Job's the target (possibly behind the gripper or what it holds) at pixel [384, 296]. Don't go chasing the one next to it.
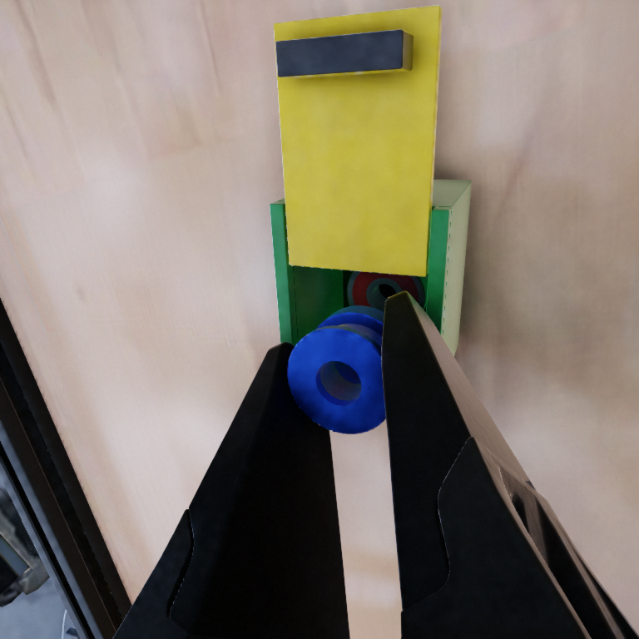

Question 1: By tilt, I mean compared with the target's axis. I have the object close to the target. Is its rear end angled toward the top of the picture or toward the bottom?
Top
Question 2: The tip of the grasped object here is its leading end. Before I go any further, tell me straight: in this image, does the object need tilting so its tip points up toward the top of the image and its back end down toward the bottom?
Yes
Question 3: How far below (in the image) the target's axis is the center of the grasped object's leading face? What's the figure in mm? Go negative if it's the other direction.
3.4
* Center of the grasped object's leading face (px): (363, 353)
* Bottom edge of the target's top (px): (382, 332)
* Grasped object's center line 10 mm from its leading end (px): (346, 374)
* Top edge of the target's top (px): (386, 257)
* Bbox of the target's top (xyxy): [346, 257, 425, 332]
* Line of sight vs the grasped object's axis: 29°
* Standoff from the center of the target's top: 22.8 mm
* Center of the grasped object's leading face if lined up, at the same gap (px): (354, 336)
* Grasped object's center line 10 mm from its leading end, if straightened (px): (347, 378)
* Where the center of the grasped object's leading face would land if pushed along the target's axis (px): (392, 310)
